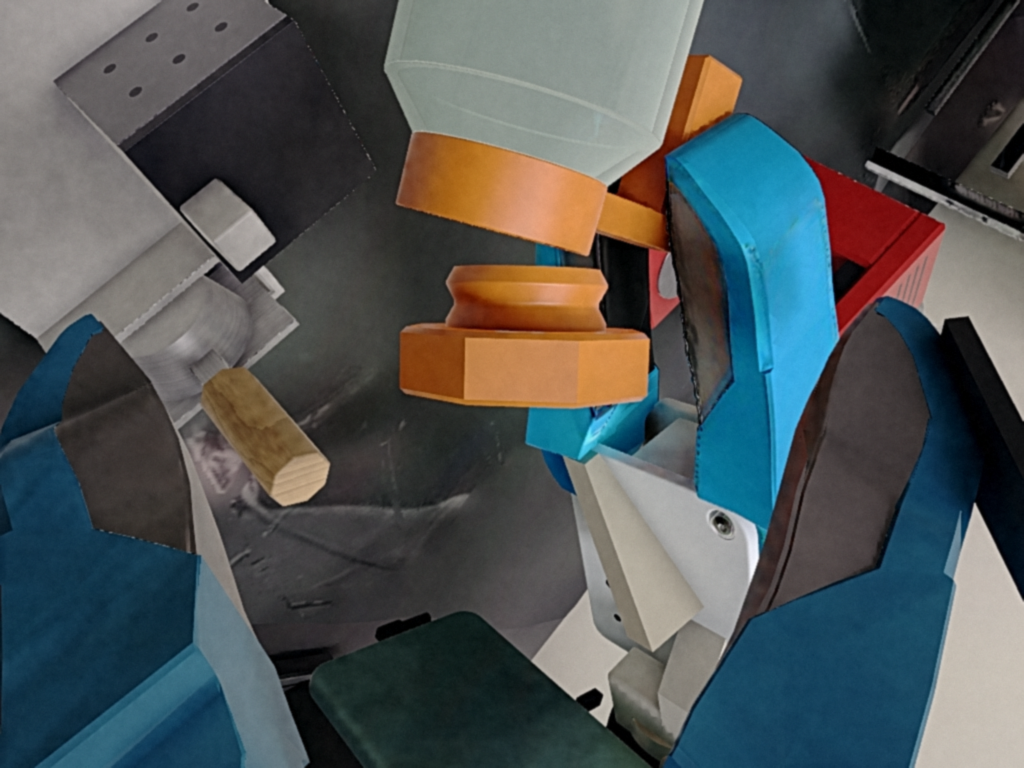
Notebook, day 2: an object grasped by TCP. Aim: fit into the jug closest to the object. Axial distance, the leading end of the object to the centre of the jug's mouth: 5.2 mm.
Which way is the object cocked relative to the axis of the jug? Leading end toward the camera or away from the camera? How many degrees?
Away, 4°
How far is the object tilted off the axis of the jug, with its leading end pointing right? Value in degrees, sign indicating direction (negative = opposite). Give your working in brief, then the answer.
Leading end at [527, 268]
20 mm back along its center line: [524, 375]
If it were straight, that would be at [499, 371]
The difference has a component of 24.3 px right
At about 5.26 px/mm, that's 24.3 / 5.26 = 4.6 mm
Its tail end leans asin(4.6 / 20) = 13° that way, so its leading end points left
So: -13
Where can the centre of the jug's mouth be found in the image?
[492, 230]
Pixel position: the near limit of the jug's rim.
[490, 229]
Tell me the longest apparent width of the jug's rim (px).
156 px
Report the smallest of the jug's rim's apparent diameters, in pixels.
0 px
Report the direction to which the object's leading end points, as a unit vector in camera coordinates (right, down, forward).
[0.03, -0.99, -0.11]
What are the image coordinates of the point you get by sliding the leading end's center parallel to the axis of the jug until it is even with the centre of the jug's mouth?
[534, 241]
